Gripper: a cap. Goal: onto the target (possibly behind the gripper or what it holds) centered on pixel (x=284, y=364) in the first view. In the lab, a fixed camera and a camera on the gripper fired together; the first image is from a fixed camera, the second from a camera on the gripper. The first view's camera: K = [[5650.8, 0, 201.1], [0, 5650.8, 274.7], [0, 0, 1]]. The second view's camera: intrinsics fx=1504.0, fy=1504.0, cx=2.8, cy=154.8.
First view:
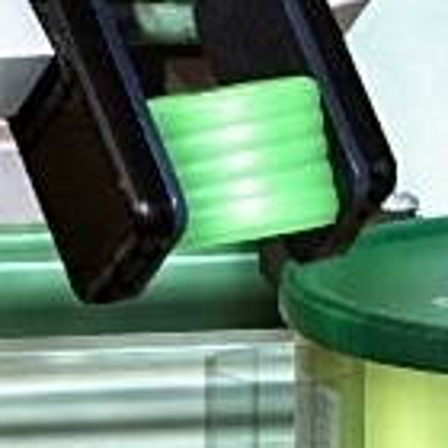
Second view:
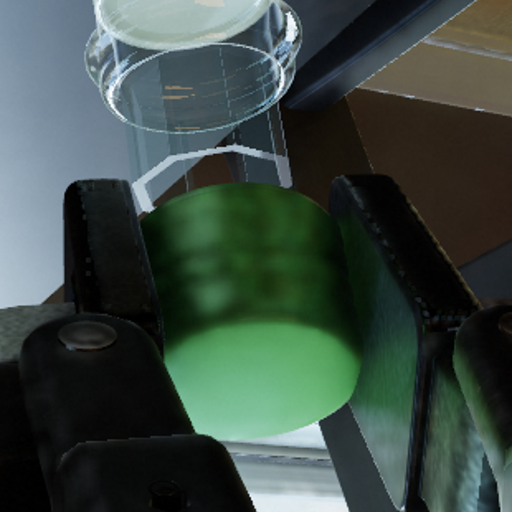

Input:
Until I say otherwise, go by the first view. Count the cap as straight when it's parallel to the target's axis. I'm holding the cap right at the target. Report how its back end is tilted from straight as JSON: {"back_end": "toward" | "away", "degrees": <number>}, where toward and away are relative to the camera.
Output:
{"back_end": "away", "degrees": 11}

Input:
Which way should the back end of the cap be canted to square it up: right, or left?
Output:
It should be canted right.

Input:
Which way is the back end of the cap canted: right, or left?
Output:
It's canted left.

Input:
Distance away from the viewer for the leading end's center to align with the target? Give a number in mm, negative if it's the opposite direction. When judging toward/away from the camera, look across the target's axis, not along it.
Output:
-7.9
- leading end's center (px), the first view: (235, 237)
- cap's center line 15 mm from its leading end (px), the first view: (215, 113)
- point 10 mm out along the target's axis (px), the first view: (284, 282)
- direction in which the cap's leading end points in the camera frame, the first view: [0.16, 0.99, 0.05]
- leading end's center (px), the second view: (230, 252)
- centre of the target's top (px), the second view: (213, 184)
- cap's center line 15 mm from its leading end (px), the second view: (246, 362)
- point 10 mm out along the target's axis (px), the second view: (224, 258)
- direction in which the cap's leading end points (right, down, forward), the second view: [-0.02, -0.74, 0.67]
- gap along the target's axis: 13.6 mm
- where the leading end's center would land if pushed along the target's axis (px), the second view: (214, 147)
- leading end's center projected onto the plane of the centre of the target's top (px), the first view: (235, 348)
